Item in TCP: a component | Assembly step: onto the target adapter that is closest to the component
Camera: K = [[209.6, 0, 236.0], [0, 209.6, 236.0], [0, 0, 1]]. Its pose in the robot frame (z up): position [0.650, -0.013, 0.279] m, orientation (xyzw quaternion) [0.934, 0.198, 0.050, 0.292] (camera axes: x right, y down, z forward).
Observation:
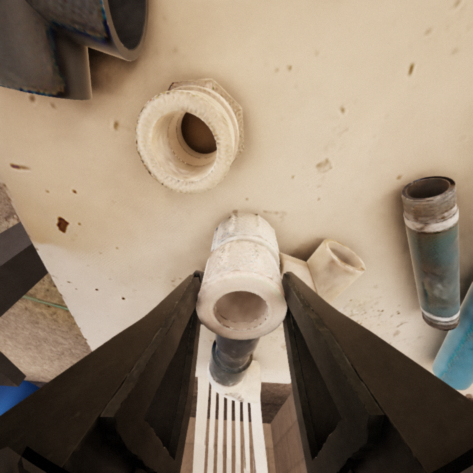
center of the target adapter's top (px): [244, 266]
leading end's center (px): [241, 271]
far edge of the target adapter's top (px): [244, 290]
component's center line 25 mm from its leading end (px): [241, 308]
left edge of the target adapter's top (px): [209, 266]
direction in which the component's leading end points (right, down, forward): [0.02, -0.48, 0.88]
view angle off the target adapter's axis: 43 degrees
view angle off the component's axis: 38 degrees
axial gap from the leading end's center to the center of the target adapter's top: 3.0 mm
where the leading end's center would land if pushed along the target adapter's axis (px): [241, 267]
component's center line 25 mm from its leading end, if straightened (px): [241, 311]
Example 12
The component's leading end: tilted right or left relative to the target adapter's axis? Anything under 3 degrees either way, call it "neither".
neither
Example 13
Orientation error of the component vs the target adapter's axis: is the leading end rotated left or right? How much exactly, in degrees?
0 degrees
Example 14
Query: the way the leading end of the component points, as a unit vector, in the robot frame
[0.04, -0.09, -1.00]
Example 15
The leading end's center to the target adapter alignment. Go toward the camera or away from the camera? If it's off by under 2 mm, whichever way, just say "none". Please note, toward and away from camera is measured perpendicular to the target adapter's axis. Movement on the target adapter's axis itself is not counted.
none
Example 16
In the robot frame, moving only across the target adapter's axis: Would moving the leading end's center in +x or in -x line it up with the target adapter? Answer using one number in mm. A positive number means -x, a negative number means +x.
-1.4
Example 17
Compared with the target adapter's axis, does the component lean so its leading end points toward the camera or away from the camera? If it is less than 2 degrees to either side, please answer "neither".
away
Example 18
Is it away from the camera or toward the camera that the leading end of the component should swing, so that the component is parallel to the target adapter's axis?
toward
